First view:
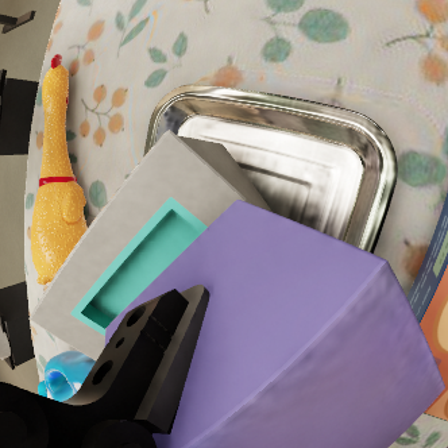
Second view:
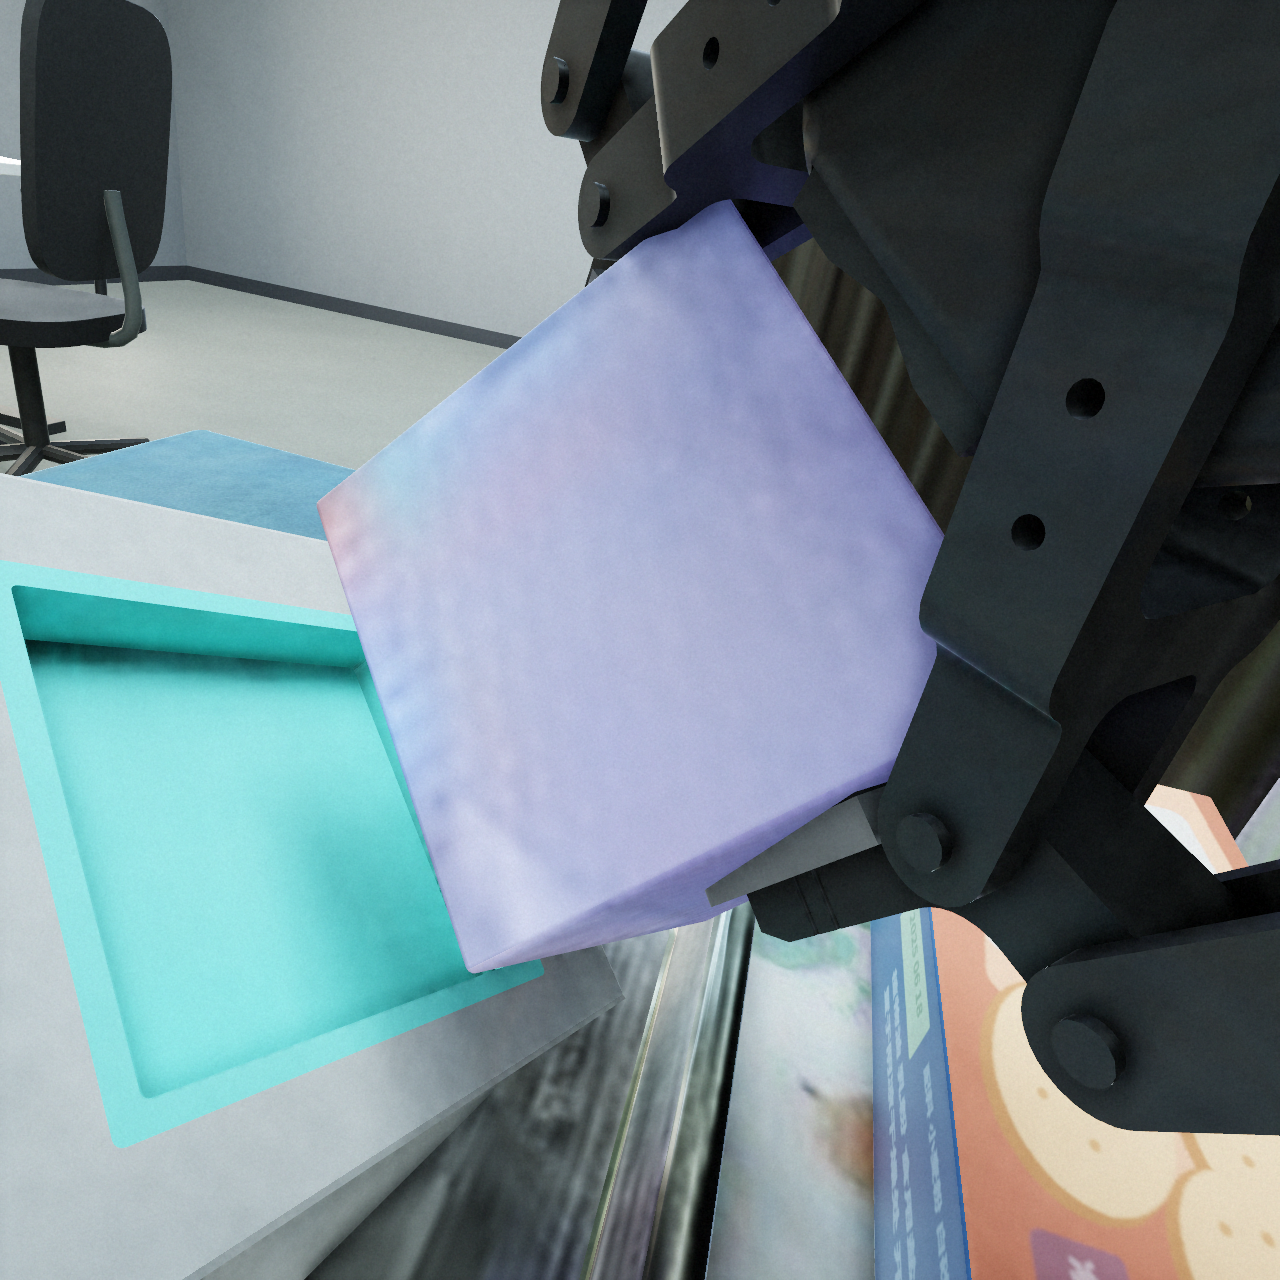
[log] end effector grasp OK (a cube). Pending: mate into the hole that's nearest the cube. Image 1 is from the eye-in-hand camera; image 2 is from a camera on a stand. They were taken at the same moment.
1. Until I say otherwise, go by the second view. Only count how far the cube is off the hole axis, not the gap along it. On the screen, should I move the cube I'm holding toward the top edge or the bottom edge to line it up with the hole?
top
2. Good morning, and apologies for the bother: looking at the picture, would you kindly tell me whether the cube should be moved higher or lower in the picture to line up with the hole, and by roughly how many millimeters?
Higher, by 13.0 mm
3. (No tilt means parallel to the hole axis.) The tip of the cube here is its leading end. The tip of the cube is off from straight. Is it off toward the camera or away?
toward
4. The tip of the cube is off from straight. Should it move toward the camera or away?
away
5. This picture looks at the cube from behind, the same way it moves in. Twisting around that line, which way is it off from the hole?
Clockwise.
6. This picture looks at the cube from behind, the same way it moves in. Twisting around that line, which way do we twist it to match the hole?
Counterclockwise.
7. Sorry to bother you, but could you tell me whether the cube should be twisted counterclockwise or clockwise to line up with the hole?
Counterclockwise
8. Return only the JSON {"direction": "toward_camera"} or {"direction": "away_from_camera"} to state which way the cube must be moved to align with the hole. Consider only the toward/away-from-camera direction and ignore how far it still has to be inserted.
{"direction": "toward_camera"}
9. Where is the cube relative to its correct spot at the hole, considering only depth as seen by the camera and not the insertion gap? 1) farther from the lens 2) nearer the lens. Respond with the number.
1
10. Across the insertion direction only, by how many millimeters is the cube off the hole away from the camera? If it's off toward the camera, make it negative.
+15.8 mm
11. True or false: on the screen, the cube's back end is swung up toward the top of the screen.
False
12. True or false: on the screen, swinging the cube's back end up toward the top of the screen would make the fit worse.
False
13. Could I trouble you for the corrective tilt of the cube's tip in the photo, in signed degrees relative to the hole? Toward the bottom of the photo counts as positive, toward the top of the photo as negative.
+2°
